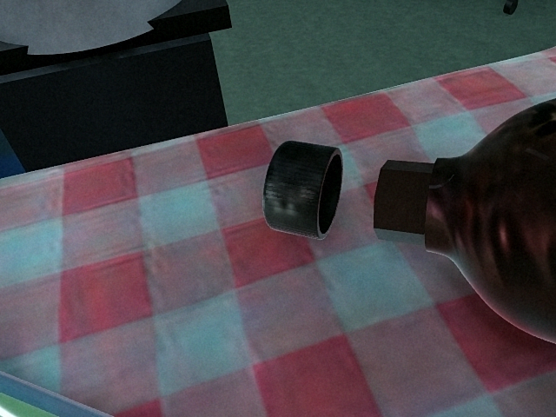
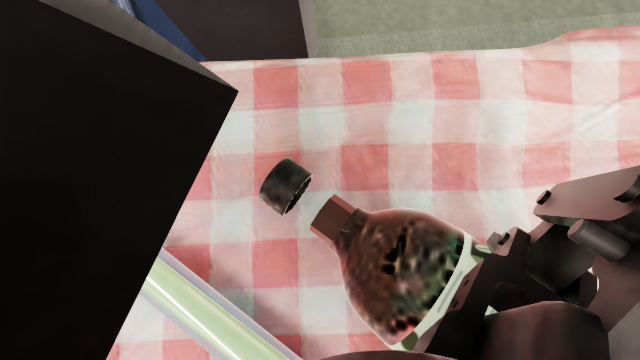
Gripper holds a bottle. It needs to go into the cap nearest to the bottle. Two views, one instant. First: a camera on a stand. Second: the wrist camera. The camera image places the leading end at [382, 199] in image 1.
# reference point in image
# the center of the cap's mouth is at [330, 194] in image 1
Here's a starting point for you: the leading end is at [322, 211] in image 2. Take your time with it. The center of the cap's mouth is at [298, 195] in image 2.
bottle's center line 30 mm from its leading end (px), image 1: [493, 210]
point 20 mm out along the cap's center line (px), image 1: [396, 206]
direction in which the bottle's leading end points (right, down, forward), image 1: [-0.91, -0.11, 0.40]
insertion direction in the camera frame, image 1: [-0.93, -0.18, 0.31]
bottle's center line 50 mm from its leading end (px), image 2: [402, 270]
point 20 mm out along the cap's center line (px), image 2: [328, 216]
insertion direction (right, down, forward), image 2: [-0.82, -0.56, 0.09]
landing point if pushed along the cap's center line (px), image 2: [298, 195]
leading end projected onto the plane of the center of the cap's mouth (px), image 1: [330, 190]
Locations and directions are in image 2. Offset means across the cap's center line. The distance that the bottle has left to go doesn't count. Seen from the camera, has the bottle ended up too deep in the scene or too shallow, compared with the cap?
Too shallow
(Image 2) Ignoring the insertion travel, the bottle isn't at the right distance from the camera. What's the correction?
Move it farther from the camera.
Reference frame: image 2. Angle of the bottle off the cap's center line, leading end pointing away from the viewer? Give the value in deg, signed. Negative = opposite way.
7
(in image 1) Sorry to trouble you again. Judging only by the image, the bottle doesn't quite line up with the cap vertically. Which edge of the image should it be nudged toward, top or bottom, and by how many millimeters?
Bottom, 1.2 mm
